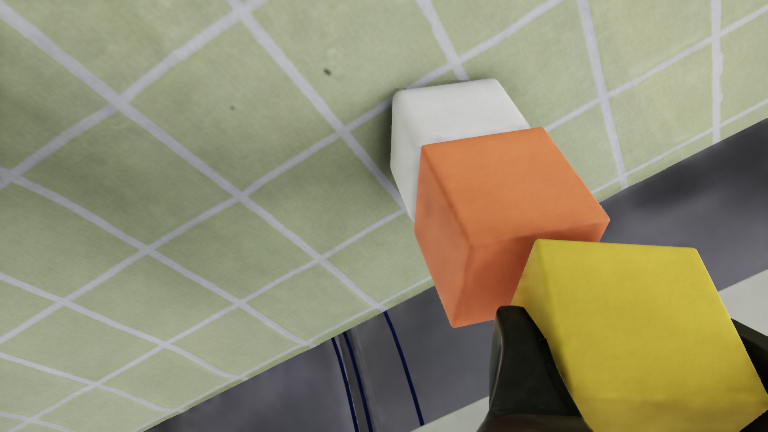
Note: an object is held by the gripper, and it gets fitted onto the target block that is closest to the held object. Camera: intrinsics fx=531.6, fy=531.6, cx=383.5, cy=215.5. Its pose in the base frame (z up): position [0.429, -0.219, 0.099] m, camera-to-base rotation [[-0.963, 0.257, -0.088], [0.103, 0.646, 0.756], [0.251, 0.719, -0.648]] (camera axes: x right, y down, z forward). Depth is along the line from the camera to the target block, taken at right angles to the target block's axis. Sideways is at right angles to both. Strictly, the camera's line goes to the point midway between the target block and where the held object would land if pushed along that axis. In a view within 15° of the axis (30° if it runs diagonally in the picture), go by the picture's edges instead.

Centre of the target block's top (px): (526, 279)
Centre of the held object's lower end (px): (589, 288)
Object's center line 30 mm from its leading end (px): (626, 415)
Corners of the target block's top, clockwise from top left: (470, 246), (613, 218), (570, 304), (451, 330)
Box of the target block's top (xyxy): [451, 218, 613, 330]
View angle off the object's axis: 56 degrees
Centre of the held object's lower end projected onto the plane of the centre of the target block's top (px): (570, 258)
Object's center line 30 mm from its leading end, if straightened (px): (666, 412)
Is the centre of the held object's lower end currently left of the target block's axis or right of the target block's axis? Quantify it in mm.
Right, 11.7 mm
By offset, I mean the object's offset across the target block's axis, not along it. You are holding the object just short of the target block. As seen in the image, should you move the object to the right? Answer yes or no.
No
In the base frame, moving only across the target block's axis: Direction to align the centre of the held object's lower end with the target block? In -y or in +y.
+y
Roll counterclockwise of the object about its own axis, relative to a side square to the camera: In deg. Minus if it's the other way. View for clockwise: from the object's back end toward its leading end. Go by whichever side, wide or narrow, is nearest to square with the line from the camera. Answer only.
-27
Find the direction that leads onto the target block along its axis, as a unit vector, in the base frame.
[0.00, 0.00, -1.00]
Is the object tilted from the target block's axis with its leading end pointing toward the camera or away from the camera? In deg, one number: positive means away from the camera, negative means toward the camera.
10
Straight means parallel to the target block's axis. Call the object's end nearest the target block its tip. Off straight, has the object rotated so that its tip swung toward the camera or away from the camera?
Away from the camera
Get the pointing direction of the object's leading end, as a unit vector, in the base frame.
[-0.28, 0.06, -0.96]
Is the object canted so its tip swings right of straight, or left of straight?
Right
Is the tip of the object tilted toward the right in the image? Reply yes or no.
yes
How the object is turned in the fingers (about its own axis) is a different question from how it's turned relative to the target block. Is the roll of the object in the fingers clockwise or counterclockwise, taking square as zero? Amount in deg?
Clockwise, 3 degrees
